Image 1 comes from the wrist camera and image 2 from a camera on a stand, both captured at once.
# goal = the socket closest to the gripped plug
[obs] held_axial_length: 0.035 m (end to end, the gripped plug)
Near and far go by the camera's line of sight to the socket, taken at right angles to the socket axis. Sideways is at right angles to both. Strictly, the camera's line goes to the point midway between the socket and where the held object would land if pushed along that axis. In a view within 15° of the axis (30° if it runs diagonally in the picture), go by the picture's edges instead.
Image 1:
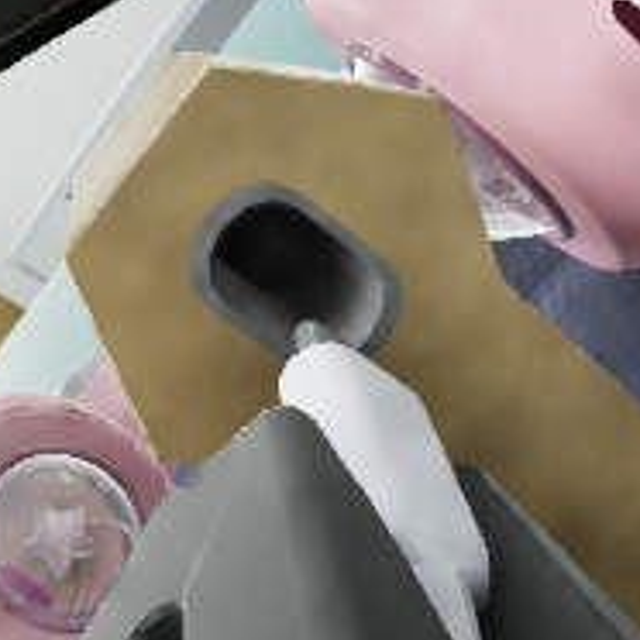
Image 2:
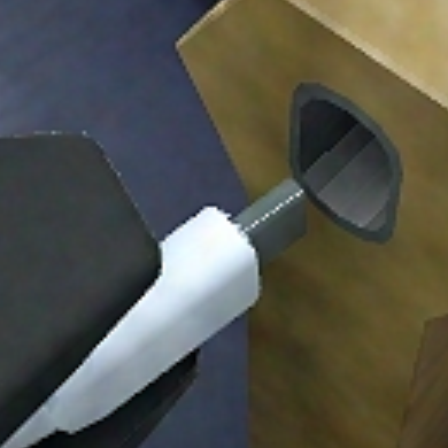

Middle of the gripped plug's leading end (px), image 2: [297, 206]
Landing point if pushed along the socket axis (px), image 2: [318, 185]
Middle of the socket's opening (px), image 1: [297, 283]
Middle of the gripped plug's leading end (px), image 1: [337, 354]
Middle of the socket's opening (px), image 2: [343, 165]
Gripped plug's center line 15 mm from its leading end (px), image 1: [376, 467]
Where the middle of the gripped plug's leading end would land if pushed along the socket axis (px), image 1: [329, 342]
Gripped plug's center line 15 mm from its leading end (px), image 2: [157, 311]
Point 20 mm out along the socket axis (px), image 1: [360, 367]
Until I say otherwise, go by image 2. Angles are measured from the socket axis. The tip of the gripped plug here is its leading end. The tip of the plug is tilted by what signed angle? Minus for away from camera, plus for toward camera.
+8°
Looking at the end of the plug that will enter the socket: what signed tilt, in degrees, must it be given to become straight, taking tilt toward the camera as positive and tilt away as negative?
-8°
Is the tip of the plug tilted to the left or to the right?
The tip is tilted to the right.
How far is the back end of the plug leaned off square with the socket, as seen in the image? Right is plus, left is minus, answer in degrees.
-8°
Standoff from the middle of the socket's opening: 3 mm
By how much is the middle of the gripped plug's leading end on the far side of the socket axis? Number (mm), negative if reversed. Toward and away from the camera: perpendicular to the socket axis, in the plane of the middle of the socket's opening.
6
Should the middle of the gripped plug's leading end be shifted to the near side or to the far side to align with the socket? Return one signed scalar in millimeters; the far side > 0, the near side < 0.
-6
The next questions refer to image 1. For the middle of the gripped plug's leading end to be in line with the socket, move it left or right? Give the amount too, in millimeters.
3 mm left
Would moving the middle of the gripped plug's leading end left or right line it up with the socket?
Left
